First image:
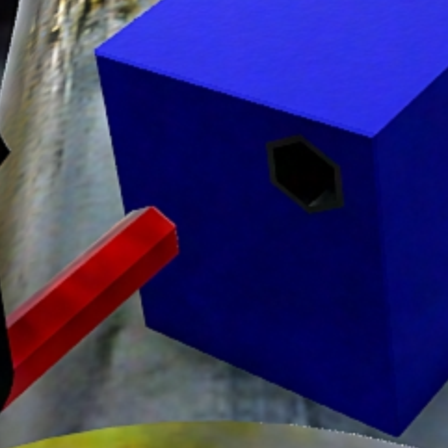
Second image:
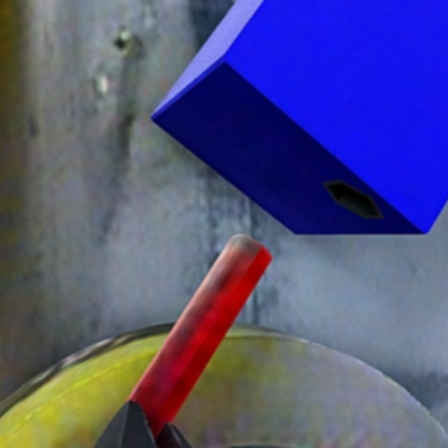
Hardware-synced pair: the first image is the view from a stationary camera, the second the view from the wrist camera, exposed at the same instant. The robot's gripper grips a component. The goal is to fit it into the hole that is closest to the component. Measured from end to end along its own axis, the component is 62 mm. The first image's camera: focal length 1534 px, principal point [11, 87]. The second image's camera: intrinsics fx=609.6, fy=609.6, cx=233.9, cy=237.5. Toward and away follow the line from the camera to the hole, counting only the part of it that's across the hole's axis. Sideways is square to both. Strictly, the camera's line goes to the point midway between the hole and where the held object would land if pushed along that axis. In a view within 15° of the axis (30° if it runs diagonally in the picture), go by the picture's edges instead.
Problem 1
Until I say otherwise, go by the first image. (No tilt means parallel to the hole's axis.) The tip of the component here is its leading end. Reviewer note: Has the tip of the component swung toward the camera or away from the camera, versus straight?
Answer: The tip has swung 2° away from the camera.

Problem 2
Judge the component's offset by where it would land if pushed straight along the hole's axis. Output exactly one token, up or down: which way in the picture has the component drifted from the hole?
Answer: up

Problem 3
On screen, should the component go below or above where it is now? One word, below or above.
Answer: below

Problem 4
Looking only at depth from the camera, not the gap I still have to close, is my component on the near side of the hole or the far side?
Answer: It's on the far side.

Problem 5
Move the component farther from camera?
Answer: No

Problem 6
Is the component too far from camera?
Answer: Yes
